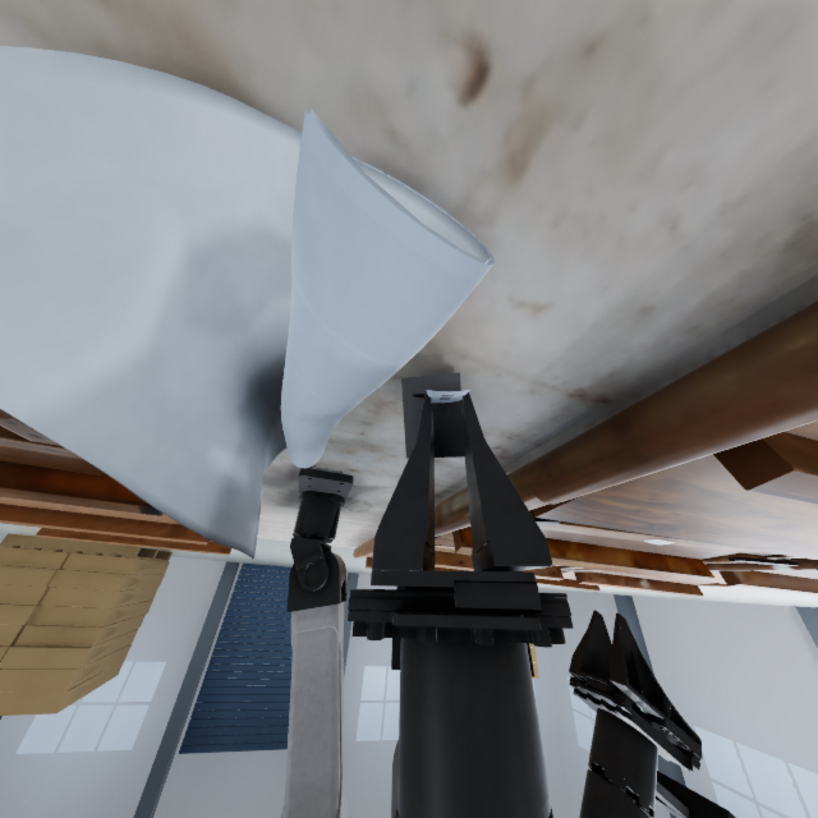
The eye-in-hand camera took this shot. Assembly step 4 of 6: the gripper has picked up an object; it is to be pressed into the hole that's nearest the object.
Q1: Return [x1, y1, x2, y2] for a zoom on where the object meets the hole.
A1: [360, 330, 490, 460]
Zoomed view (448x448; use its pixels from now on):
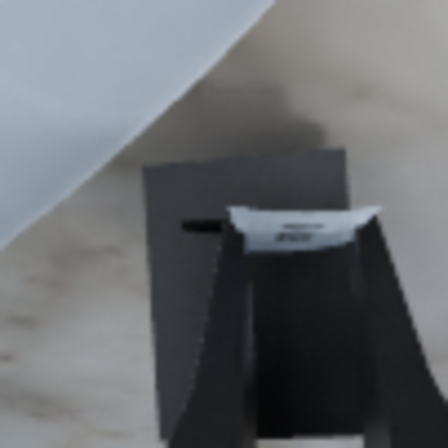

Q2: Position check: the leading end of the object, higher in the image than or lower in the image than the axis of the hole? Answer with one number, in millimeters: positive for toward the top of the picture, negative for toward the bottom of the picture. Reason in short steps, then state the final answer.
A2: Leading end at (296, 247), hole at (237, 225)
Gap along the axis ≈ 0.9 mm
Pushed straight in, it lands at (297, 248)
Its miss has a component of 23.3 px toward the bottom of the picture
Scale that way ≈ 5.98 px/mm
Offset = 23.3 / 5.98 = 3.9 mm
Final answer: -3.9

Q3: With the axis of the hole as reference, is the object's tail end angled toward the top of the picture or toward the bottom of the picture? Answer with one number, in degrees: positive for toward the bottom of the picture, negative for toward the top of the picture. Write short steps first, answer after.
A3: Leading end at (296, 247)
30 mm back along its center line: (307, 220)
If it were straight, that would be at (275, 240)
The difference has a component of 20.1 px toward the top of the picture
At about 7.43 px/mm, that's 20.1 / 7.43 = 2.7 mm
Its tail end leans asin(2.7 / 30) = 5° that way, so its leading end points toward the bottom of the picture
Final answer: -5
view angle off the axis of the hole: 9°
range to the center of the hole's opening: 16.4 cm
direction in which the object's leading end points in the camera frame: [0.08, 0.10, 0.99]
